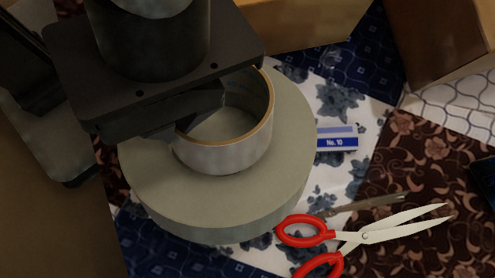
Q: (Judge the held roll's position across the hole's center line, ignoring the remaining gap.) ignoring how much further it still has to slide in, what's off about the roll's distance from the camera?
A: it's too close

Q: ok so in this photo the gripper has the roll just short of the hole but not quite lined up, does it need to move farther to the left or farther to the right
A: farther to the left

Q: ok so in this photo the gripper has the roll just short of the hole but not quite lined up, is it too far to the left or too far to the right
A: too far to the right

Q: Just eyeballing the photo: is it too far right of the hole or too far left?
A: It's too far right.
